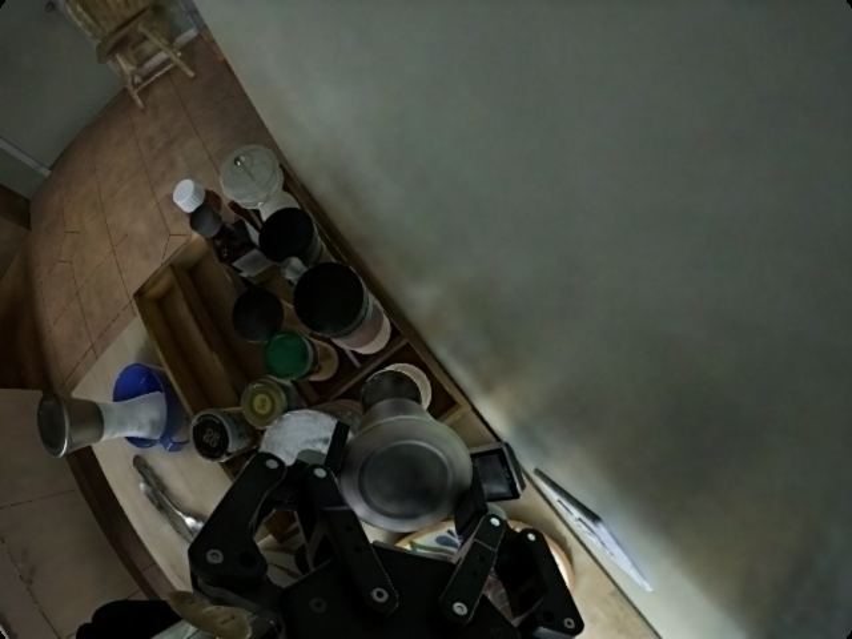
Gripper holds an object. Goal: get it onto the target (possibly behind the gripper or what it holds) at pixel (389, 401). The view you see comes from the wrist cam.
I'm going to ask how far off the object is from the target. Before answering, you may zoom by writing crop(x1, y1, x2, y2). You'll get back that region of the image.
crop(280, 360, 490, 570)
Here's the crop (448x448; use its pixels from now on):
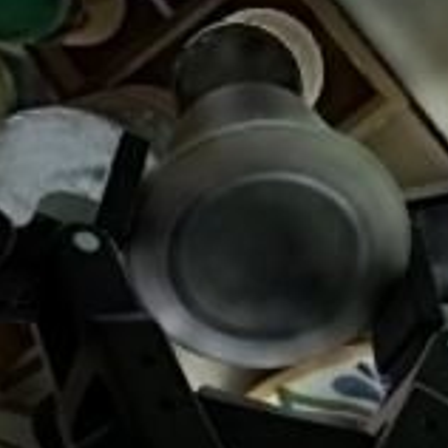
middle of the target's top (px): (235, 89)
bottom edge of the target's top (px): (235, 153)
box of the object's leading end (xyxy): [169, 82, 330, 230]
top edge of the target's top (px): (235, 24)
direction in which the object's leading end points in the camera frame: [-0.14, -0.07, 0.99]
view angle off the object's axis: 22°

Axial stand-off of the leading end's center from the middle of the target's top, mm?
Can't tell exactly from nearly end-on: roughly 19 to 46 mm. A side view would help.
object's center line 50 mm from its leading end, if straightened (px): (234, 192)
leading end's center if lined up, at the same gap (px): (224, 97)
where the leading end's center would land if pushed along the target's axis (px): (257, 143)

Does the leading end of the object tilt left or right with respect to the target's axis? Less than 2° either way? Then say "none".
left

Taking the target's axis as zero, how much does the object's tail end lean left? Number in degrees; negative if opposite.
-8

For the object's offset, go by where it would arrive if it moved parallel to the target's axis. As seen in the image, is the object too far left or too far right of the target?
Too far right

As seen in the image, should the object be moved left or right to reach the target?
Left

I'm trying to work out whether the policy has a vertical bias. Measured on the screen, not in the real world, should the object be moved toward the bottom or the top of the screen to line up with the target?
Top

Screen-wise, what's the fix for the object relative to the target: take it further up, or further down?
Take it further up on the screen.

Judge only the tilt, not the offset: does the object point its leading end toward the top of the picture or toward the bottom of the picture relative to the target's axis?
up
